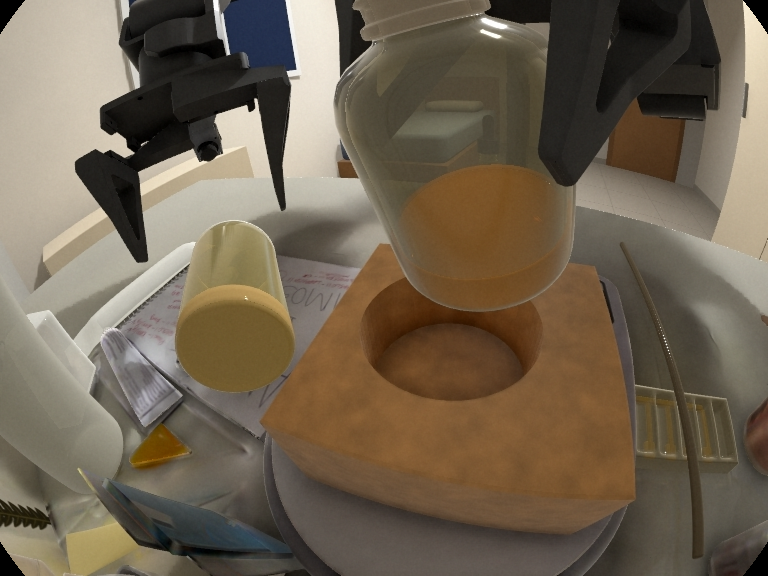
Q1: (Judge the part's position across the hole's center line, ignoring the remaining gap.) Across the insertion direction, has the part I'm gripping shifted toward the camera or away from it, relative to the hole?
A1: It has shifted away from the camera.
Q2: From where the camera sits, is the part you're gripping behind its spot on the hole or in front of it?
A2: Behind
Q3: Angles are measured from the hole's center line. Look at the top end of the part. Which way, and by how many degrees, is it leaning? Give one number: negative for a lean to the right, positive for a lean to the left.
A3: +11°
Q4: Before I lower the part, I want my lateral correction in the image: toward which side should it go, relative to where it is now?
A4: The left.
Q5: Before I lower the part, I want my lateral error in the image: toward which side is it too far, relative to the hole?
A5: The right.
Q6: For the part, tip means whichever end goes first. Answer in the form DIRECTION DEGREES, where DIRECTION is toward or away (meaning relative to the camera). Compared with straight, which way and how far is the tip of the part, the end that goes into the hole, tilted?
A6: away 13
